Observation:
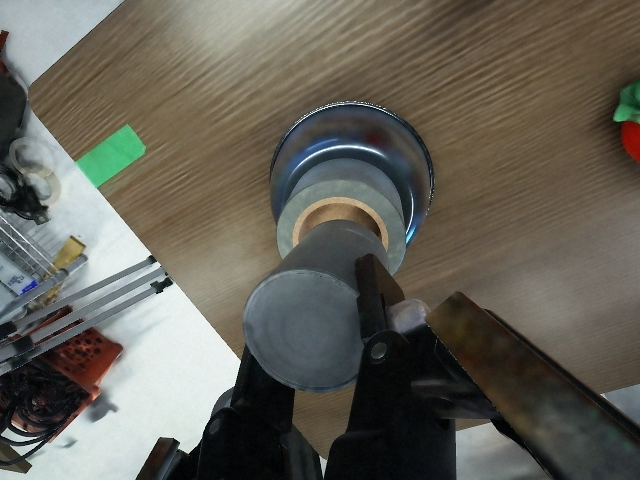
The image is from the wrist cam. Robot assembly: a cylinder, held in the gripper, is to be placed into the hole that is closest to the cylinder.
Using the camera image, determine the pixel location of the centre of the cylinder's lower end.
x=341, y=264
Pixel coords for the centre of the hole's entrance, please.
x=339, y=242
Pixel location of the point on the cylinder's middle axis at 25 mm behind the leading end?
x=331, y=285
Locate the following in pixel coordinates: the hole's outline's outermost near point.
x=345, y=203
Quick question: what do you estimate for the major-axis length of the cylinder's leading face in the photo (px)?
93
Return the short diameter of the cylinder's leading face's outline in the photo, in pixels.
86
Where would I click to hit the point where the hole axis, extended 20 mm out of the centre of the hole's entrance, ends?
x=336, y=260
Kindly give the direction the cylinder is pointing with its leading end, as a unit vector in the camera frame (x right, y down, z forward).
[0.22, -0.28, 0.93]
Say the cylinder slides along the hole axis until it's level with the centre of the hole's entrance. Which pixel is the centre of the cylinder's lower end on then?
x=345, y=237
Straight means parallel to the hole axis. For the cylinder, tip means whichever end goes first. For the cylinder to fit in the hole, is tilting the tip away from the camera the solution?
No
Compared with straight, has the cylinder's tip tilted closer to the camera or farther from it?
Farther from the camera.
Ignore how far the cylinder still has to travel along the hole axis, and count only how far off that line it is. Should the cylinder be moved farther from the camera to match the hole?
Yes
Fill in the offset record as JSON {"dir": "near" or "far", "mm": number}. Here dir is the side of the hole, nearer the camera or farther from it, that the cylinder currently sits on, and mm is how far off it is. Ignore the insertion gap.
{"dir": "near", "mm": 3.4}
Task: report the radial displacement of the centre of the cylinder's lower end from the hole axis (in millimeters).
4.4
